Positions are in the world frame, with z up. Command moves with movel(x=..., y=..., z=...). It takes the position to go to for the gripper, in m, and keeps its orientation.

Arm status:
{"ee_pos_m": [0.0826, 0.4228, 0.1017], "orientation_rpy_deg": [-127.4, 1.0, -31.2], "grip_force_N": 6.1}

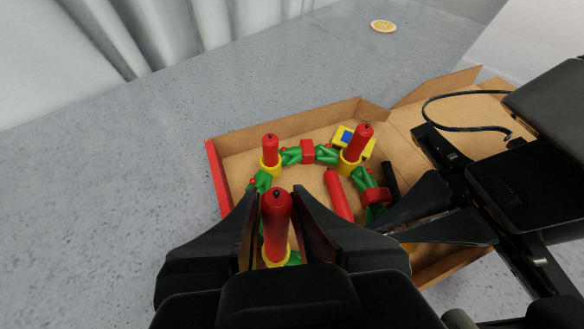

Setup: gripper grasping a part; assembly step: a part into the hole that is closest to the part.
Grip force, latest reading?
6.1 N
